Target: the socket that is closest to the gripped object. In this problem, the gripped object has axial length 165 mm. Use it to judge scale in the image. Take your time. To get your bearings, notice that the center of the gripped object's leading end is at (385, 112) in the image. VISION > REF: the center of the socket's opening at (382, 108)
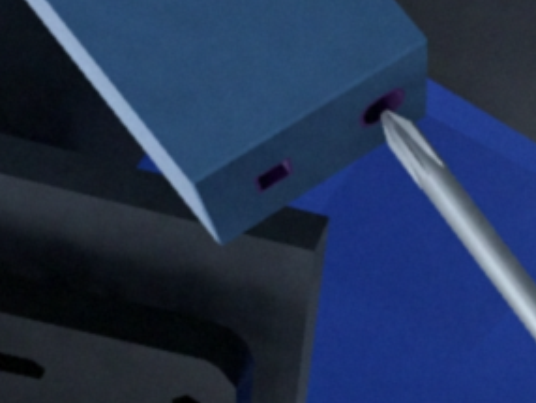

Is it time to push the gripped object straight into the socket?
Not yet. Swing the gripped object's tail end 2.5 degrees right and 2.1 degrees away from the camera, pivoting on its leading end. Shift the gripped object 0.7 mm away from the camera. Then slide it straight in.
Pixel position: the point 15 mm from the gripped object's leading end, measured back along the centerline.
(452, 201)
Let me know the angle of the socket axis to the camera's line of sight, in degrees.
68.3
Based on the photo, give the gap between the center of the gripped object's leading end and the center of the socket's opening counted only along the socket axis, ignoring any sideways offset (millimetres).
1.0
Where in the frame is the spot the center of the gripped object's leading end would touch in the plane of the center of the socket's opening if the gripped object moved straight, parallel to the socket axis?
(380, 106)
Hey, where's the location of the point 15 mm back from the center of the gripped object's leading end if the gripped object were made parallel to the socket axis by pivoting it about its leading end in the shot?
(457, 199)
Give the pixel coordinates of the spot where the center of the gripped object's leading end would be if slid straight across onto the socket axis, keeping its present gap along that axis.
(387, 114)
